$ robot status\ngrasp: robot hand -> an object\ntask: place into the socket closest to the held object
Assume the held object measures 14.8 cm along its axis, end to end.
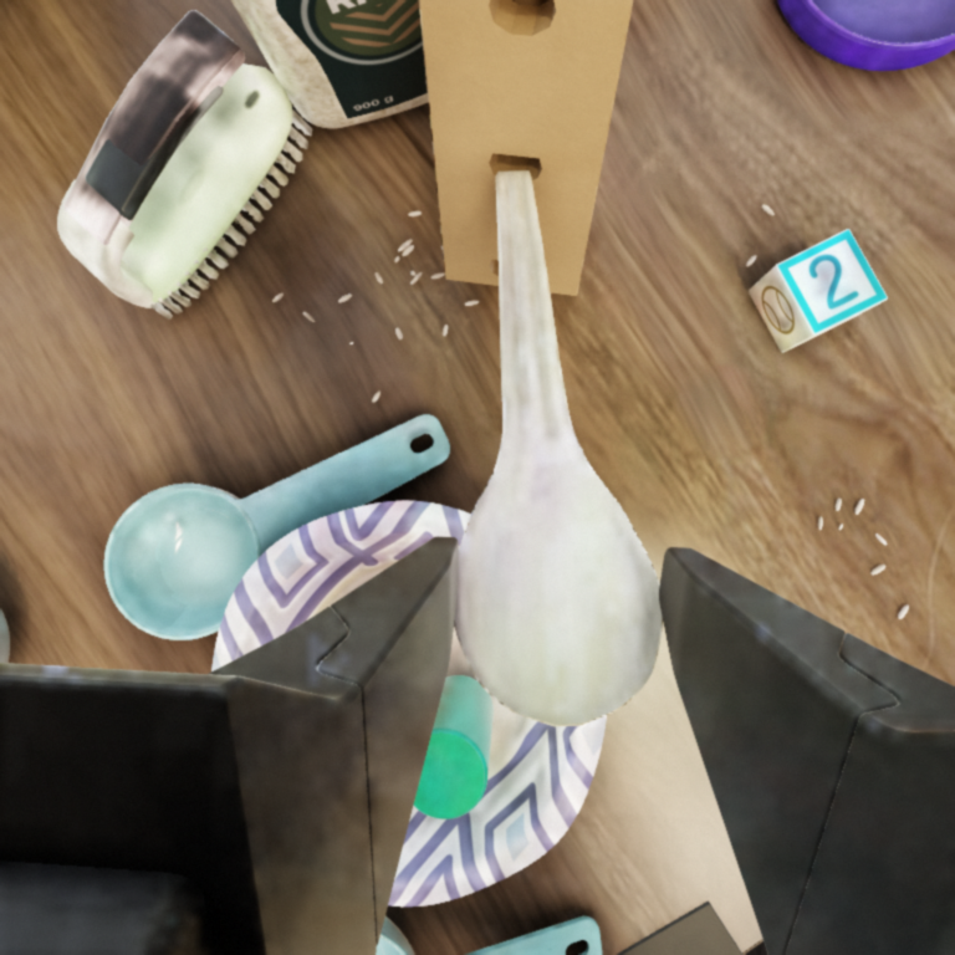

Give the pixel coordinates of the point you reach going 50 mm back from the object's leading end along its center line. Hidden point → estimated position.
(525, 300)
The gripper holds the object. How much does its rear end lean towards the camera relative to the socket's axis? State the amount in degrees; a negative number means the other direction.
9
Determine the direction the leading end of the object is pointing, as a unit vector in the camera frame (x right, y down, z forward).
[-0.03, -0.85, 0.52]
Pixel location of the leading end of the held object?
(513, 176)
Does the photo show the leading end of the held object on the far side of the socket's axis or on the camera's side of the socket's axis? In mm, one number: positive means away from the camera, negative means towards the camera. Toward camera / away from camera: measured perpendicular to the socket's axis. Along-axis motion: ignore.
-0.1
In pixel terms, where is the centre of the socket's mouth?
(515, 169)
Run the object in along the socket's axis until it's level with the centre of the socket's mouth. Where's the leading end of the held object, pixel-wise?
(514, 169)
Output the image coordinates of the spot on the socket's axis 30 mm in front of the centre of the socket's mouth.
(498, 248)
